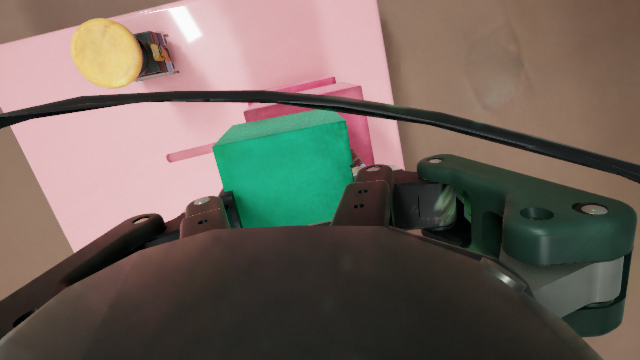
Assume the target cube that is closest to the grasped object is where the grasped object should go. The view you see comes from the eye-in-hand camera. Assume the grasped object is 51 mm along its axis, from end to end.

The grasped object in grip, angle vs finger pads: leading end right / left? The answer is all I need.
left
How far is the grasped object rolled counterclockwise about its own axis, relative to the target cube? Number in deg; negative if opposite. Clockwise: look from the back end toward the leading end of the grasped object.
-2
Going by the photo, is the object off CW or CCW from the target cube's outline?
It's off 2° CW.
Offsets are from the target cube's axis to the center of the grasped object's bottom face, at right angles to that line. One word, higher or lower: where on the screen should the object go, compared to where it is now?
higher
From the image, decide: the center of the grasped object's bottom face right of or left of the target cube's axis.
left
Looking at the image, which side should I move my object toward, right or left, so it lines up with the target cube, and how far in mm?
Right, 12 mm
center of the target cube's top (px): (315,156)
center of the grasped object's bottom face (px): (291,162)
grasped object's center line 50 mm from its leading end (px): (293,196)
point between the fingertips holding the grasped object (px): (293,178)
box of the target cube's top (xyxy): [242, 84, 381, 222]
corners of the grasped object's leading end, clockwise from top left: (231,125), (331,106), (346,197), (254,215)
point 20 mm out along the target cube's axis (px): (318,166)
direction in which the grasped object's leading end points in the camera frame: [-0.09, -0.29, 0.95]
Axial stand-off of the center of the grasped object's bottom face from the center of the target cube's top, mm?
Can't tell exactly from nearly end-on: about 0 to 11 mm. A side view would settle it.
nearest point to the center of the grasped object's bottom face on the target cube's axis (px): (315,158)
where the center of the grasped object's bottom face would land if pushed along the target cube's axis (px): (291,161)
